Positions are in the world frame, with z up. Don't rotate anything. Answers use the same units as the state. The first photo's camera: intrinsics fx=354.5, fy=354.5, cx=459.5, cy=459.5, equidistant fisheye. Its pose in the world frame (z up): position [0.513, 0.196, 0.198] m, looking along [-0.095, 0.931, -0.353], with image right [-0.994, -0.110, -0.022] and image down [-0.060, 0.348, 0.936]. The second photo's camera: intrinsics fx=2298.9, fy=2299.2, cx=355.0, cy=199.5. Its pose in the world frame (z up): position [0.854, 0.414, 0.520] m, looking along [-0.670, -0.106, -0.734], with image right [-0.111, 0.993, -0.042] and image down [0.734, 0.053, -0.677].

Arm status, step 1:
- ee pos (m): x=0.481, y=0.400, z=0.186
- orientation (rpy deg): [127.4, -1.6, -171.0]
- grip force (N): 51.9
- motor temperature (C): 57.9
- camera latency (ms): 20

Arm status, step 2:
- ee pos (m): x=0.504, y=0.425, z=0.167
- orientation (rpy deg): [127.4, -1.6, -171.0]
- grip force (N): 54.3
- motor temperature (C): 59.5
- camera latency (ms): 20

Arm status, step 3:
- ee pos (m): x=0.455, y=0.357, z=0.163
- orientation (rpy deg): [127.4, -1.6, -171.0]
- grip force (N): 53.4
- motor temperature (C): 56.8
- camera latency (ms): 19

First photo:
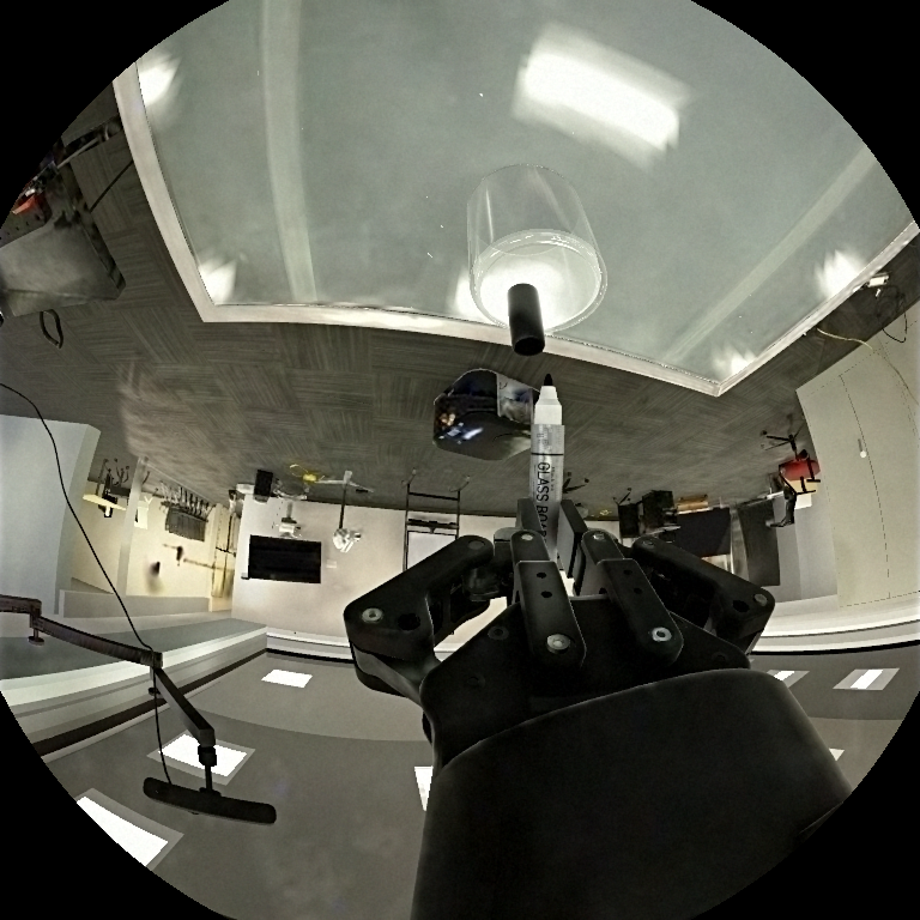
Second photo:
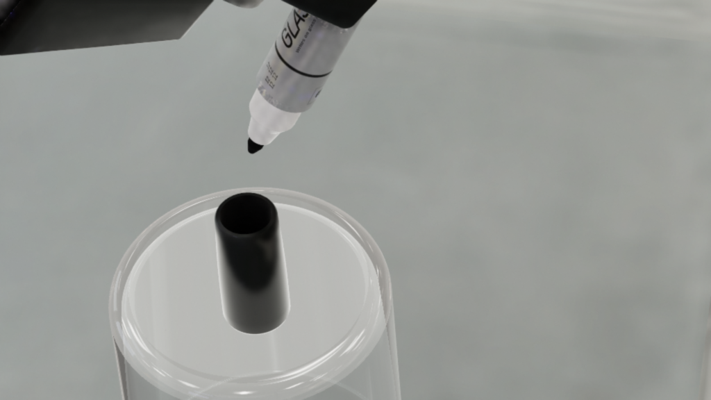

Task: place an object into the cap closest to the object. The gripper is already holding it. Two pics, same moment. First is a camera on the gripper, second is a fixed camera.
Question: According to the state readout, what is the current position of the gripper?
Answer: x=0.455, y=0.357, z=0.163
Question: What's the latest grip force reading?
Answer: 53.4 N
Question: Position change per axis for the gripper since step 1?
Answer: x=-0.026, y=-0.043, z=-0.023
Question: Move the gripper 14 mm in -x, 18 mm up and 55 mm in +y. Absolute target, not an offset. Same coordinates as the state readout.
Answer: x=0.441, y=0.412, z=0.181
